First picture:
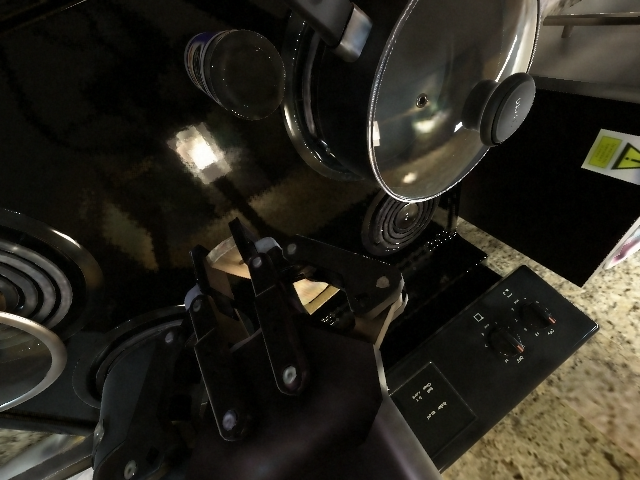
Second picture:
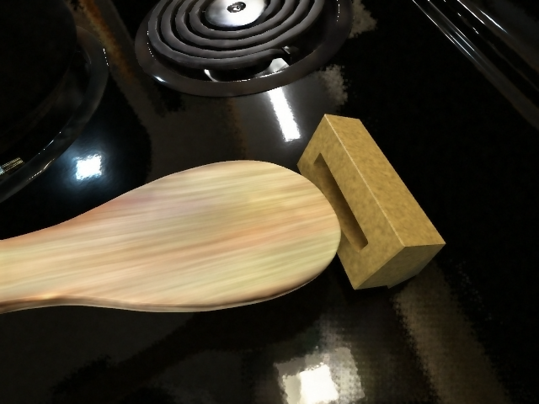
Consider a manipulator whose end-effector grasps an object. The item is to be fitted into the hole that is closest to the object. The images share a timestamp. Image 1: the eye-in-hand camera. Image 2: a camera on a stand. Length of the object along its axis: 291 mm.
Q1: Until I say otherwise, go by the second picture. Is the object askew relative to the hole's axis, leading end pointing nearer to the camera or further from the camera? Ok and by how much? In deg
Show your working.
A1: Leading end at (328, 206)
50 mm back along its center line: (214, 229)
If it were straight, that would be at (212, 206)
The difference has a component of 0.1 px nearer to the camera
At about 0.79 px/mm, that's 0.1 / 0.79 = 0.1 mm
Its tail end leans asin(0.1 / 50) = 0° that way
Answer: 0 deg

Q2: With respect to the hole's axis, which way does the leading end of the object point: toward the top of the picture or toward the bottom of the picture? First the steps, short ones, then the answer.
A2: Leading end at (328, 206)
50 mm back along its center line: (214, 229)
If it were straight, that would be at (212, 206)
The difference has a component of 23.1 px toward the bottom of the picture
At about 2.82 px/mm, that's 23.1 / 2.82 = 8.2 mm
Its tail end leans asin(8.2 / 50) = 9° that way, so its leading end points toward the top of the picture
Answer: up

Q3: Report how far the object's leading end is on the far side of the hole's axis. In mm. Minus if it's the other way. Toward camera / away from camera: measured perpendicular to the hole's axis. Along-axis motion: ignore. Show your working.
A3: Leading end at (328, 206), hole at (335, 200)
Gap along the axis ≈ 7.5 mm
Pushed straight in, it lands at (342, 206)
Its miss has a component of 7.0 px nearer to the camera
Scale that way ≈ 1.44 px/mm
Offset = 7.0 / 1.44 = 4.9 mm
Answer: -4.9
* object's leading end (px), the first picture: (317, 293)
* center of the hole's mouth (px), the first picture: (319, 291)
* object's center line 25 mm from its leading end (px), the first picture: (314, 292)
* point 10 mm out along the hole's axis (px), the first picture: (319, 290)
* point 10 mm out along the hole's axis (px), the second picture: (317, 200)
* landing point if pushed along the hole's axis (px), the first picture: (317, 294)
